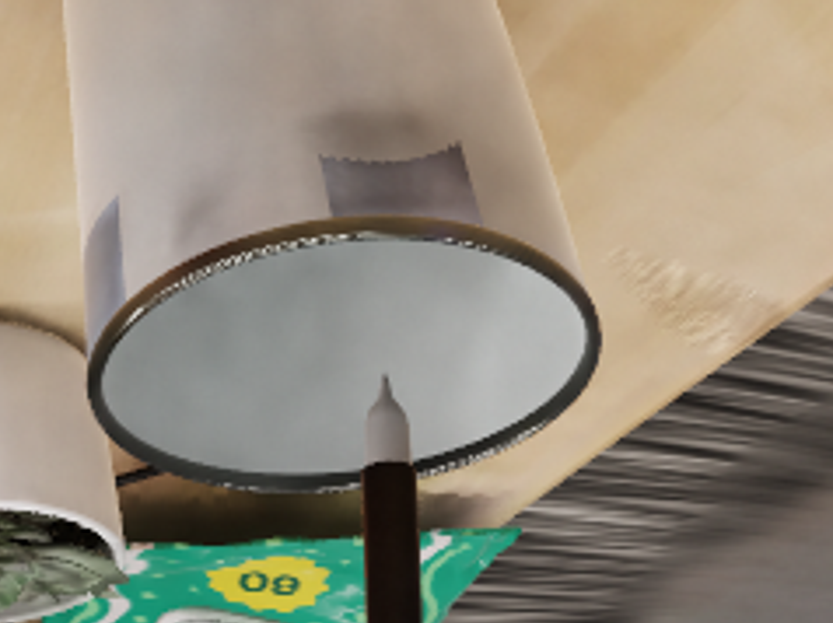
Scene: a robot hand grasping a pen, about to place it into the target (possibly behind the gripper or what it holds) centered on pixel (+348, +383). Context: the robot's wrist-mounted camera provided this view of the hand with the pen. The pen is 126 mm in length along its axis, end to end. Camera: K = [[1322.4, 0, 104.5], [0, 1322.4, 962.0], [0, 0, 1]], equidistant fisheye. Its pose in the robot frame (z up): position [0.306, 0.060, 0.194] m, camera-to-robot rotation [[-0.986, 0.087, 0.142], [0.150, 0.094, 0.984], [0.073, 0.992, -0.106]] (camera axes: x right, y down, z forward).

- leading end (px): (384, 374)
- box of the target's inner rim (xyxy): [101, 239, 588, 490]
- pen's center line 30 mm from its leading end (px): (392, 576)
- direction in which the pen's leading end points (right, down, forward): [0.02, -1.00, 0.05]
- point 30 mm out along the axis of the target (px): (377, 573)
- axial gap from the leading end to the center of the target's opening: 4 mm
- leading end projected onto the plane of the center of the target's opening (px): (380, 352)

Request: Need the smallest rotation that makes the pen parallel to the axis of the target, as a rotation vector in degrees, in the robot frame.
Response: [2, -6, 0]

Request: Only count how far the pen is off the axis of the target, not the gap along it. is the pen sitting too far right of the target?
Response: yes

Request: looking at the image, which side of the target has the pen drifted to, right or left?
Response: right

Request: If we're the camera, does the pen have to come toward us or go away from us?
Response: away from us

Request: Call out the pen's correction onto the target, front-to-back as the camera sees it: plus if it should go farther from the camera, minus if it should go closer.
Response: +7 mm

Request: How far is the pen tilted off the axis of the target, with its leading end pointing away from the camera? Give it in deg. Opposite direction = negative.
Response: -1

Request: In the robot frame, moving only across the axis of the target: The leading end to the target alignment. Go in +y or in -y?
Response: +y

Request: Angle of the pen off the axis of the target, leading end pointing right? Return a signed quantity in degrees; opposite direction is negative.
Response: 6

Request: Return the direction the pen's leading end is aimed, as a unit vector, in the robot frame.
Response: [-0.10, -0.04, -0.99]
